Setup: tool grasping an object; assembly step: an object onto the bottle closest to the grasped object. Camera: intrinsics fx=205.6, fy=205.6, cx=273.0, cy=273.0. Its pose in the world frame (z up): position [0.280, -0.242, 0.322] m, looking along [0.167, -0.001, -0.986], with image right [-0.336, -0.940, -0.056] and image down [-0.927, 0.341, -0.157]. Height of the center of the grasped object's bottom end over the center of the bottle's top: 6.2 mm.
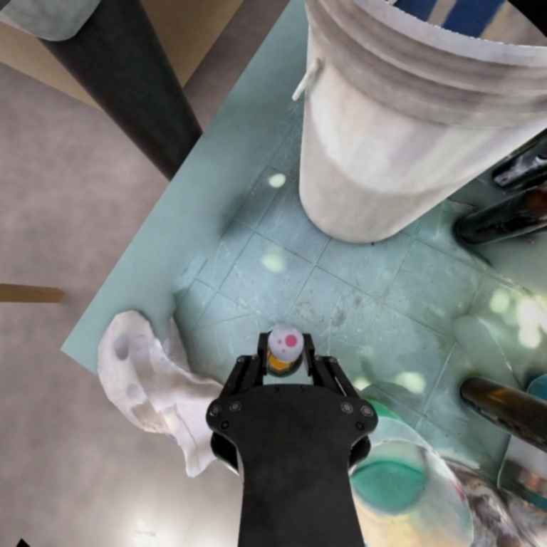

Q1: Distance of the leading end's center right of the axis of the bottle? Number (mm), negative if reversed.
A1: 5.0

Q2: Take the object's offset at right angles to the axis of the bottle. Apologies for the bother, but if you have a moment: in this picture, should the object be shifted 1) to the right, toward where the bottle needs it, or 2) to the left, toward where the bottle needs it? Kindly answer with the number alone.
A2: 2

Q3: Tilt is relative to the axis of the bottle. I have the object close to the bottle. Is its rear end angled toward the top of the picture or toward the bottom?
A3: Top

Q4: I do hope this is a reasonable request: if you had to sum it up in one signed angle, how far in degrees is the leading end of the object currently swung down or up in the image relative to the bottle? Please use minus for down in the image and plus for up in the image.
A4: -6°

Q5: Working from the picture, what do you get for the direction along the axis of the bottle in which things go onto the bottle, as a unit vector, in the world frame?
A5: [0.00, 0.00, -1.00]

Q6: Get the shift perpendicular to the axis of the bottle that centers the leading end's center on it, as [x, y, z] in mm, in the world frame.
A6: [-15.7, 10.9, 0.0]

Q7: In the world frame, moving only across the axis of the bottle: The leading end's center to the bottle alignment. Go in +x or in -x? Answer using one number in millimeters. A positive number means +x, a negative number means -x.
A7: -15.7

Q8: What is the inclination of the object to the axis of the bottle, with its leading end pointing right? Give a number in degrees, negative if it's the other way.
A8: -4

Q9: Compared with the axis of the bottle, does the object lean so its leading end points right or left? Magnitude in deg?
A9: left, 4°

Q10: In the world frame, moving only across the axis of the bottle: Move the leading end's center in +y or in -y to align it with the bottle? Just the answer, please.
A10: +y

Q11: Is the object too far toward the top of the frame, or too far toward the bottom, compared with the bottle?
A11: Too far toward the top
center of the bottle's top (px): [279, 362]
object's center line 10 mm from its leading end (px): [285, 342]
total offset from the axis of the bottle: 19.1 mm
